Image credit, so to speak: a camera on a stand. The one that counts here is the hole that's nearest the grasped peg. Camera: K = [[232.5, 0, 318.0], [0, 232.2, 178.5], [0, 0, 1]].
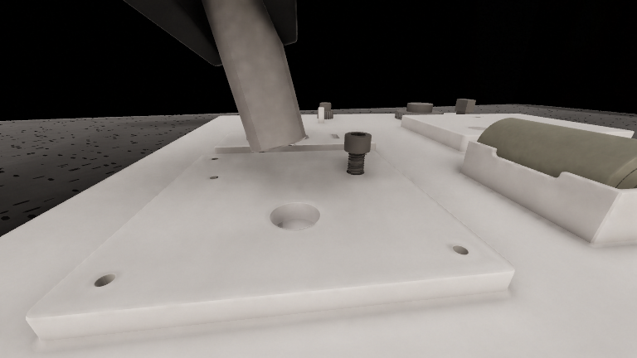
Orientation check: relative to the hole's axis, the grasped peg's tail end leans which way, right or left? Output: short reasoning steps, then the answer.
Leading end at (279, 144)
30 mm back along its center line: (245, 28)
If it were straight, that would be at (271, 20)
The difference has a component of 28.0 px left
At about 4.21 px/mm, that's 28.0 / 4.21 = 6.7 mm
Its tail end leans asin(6.7 / 30) = 13° that way, so its leading end points right
So: Left
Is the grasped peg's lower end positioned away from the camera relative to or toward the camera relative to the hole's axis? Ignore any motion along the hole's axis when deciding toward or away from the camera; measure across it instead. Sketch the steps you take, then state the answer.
Leading end at (279, 144), hole at (295, 214)
Gap along the axis ≈ 26.1 mm
Pushed straight in, it lands at (284, 221)
Its miss has a component of 6.1 px toward the camera
Scale that way ≈ 1.6 px/mm
Offset = 6.1 / 1.6 = 3.8 mm
So: Toward
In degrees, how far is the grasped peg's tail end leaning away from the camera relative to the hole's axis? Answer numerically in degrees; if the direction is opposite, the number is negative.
+8
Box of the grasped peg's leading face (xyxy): [251, 137, 306, 152]
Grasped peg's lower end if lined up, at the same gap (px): (292, 140)
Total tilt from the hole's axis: 15°
